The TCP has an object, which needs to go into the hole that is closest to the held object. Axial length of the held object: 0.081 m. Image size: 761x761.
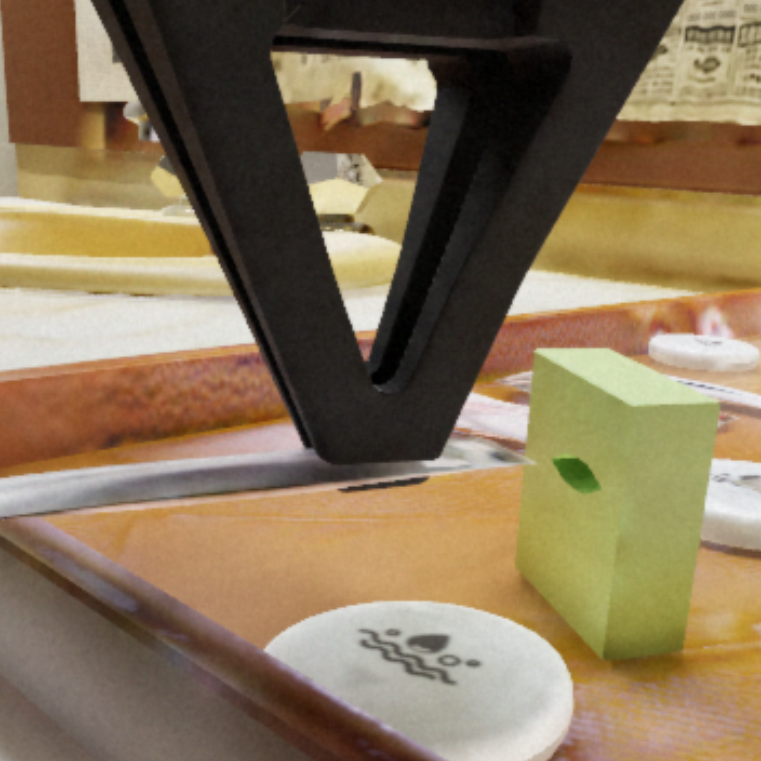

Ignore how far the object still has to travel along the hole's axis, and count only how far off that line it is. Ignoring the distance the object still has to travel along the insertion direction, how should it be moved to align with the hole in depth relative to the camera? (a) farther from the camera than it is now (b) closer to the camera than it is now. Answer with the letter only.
a
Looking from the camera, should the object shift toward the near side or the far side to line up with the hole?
Far side
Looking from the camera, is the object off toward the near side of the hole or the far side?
Near side
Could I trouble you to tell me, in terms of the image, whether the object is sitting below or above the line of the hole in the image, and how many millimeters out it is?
Above, 4 mm
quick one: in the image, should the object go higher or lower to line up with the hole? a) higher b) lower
b
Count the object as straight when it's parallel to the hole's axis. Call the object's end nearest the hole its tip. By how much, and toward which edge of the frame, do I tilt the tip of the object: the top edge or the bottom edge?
2° toward the bottom edge
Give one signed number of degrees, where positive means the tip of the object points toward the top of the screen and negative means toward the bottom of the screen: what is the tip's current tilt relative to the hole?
2
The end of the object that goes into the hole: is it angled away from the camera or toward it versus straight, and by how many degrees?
Away from the camera, 6°
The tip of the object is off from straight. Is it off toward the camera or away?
away
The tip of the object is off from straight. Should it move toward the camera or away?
toward
